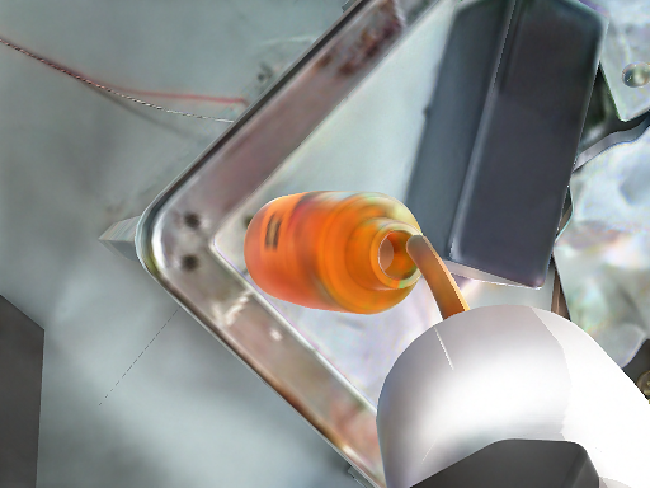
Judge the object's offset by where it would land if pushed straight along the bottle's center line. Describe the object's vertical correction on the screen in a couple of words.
Move it down
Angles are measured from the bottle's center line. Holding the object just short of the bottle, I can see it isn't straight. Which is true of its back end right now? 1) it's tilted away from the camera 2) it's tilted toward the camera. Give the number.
2
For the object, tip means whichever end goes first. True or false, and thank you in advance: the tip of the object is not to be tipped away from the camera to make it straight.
True
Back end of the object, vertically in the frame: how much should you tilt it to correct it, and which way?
16°, up
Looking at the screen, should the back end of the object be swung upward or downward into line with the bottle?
upward
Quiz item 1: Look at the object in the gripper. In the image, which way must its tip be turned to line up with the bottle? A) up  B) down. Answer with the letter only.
B
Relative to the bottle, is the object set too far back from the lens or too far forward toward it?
Too far forward toward the lens, 4.2 mm.
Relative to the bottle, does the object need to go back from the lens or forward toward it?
Back from the lens, 4.2 mm.
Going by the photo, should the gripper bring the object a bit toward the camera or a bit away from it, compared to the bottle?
A bit away from the camera, 4.2 mm.
